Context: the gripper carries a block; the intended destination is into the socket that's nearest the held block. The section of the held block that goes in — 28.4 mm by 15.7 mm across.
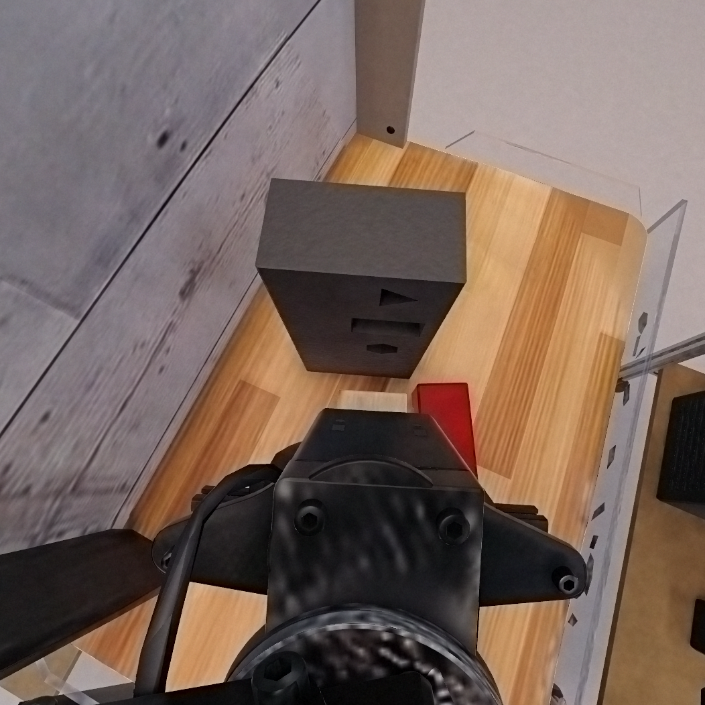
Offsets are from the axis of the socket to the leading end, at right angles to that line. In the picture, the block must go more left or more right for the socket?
More right
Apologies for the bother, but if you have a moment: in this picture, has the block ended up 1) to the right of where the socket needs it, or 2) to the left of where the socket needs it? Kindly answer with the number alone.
2
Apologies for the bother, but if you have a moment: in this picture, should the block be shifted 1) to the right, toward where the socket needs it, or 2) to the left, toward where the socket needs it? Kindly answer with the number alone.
1
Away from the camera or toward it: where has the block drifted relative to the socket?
Away from it
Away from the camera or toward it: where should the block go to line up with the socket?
Toward it
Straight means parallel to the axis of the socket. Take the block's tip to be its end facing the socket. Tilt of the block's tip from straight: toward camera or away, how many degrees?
Away, 17°
